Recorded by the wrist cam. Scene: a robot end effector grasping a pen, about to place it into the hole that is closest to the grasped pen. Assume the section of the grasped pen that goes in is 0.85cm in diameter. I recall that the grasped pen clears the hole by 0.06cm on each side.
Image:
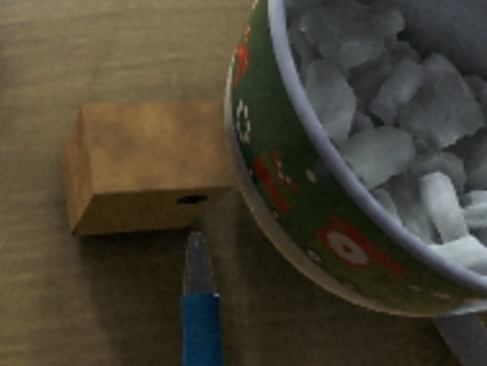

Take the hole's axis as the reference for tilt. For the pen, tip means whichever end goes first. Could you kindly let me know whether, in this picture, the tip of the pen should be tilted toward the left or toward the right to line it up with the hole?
The tip should be tilted toward the left.
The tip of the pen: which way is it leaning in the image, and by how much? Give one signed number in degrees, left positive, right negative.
-5°
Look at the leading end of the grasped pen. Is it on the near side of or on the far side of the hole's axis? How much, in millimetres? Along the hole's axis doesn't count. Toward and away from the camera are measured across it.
Can't tell exactly from this view: somewhere between 17.0 mm to the near side and 5.0 mm to the near side. A closer look or another angle would help.
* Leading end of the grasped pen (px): (196, 234)
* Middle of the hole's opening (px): (192, 199)
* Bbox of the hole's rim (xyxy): [175, 194, 209, 204]
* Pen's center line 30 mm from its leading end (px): (201, 345)
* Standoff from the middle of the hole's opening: 11.7 mm
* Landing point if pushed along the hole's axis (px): (189, 192)
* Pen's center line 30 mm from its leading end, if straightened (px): (212, 344)
